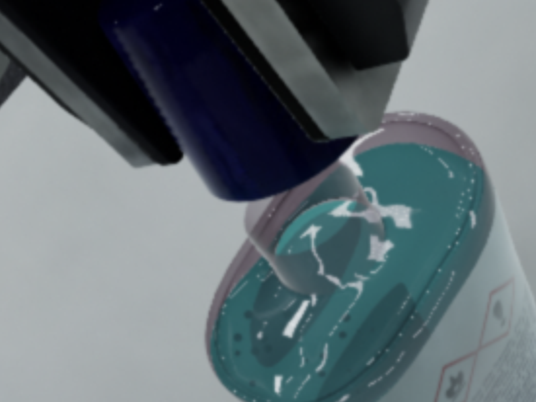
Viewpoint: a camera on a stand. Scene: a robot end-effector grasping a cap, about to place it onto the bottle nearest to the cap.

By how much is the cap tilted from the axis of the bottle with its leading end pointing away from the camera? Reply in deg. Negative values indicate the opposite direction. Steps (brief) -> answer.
If it were straight, the cap would be seen about 46° from end-on
It's seen about 60° from end-on
Its rear end leans 60 - 46 = 14° farther from the camera, so its leading end points closer to the camera
So: -14
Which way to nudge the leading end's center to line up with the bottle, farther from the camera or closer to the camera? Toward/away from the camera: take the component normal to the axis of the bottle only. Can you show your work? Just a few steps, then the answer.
Leading end at [282, 142], bottle at [328, 245]
Gap along the axis ≈ 15.5 mm
Pushed straight on, it lands at [324, 208]
Its miss has a component of 32.9 px farther from the camera
Scale that way ≈ 5.48 px/mm
Offset = 32.9 / 5.48 = 6.0 mm
So: Closer
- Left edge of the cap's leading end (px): [206, 188]
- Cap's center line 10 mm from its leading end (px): [249, 79]
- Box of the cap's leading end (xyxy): [205, 84, 371, 203]
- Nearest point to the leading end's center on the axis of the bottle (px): [285, 181]
